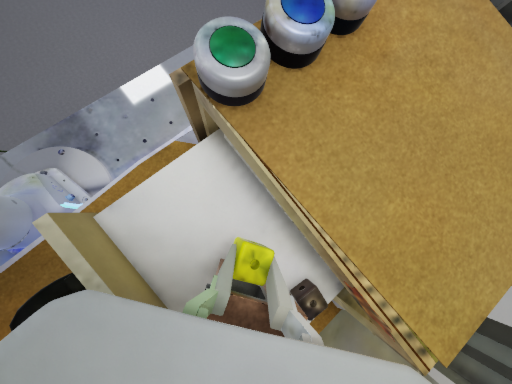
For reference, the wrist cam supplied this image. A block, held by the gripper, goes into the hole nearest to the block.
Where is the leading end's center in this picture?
(243, 277)
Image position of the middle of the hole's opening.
(245, 287)
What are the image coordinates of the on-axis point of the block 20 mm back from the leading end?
(250, 257)
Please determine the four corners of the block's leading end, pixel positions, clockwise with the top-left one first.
(224, 267), (253, 275), (264, 287), (231, 279)
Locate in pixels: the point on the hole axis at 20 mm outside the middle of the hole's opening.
(251, 267)
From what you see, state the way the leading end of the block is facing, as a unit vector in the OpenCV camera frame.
[-0.32, 0.93, -0.18]
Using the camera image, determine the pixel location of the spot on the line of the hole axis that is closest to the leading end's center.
(248, 277)
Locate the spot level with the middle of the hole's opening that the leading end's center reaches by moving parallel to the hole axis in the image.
(240, 287)
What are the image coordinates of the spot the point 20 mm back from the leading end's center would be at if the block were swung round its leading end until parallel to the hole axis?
(250, 257)
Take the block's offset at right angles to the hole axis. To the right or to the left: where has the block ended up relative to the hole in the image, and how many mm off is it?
To the left, 5.0 mm
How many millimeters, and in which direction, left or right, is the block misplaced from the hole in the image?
5.0 mm, left
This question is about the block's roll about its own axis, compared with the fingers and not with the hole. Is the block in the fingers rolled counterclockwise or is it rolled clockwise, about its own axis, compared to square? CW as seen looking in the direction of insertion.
counterclockwise
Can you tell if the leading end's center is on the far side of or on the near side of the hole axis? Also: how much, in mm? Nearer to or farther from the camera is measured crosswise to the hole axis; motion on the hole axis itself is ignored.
Can't tell exactly from this view: somewhere between 12.0 mm to the near side and 1.0 mm to the far side. I'd look again from closer, or from another side.
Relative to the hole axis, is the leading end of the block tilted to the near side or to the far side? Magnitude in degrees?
1° to the near side
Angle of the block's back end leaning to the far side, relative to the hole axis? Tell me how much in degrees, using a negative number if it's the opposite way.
1
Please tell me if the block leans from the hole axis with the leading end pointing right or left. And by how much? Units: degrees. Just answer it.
1° left
